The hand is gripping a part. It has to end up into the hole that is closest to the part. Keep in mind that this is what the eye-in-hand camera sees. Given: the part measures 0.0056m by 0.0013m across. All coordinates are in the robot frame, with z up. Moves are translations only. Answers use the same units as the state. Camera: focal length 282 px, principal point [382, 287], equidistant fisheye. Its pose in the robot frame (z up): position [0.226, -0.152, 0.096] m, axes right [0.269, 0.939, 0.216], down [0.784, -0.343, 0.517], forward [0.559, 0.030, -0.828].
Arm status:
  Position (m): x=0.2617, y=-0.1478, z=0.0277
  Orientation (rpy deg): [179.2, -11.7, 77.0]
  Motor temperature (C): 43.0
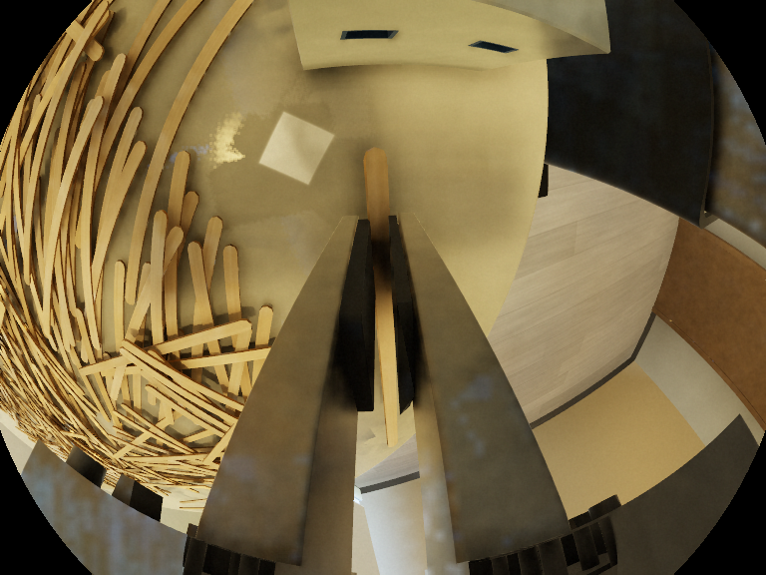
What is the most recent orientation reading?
[179.2, -11.7, 77.0]
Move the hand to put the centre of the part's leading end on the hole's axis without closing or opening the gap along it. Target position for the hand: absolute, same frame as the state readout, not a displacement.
x=0.2616, y=-0.1481, z=0.0316
